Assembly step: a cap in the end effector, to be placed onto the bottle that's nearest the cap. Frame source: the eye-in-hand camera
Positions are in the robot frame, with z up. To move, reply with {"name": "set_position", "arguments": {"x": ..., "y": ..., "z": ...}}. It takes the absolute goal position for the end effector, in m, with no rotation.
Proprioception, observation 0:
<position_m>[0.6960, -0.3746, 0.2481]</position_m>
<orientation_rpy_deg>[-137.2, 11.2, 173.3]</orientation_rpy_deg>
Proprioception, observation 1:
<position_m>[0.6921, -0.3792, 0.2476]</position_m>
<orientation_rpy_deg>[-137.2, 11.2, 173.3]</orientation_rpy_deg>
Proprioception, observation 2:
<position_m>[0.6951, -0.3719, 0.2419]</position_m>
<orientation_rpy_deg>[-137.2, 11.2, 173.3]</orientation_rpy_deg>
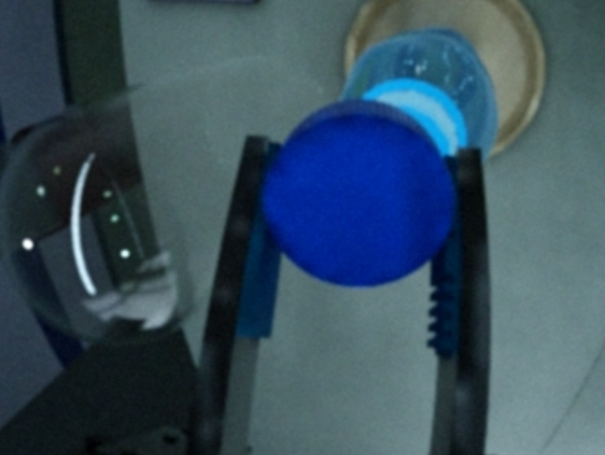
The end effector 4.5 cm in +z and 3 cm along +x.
{"name": "set_position", "arguments": {"x": 0.7251, "y": -0.3719, "z": 0.2869}}
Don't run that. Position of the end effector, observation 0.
[0.6960, -0.3746, 0.2481]
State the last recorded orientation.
[-137.2, 11.2, 173.3]
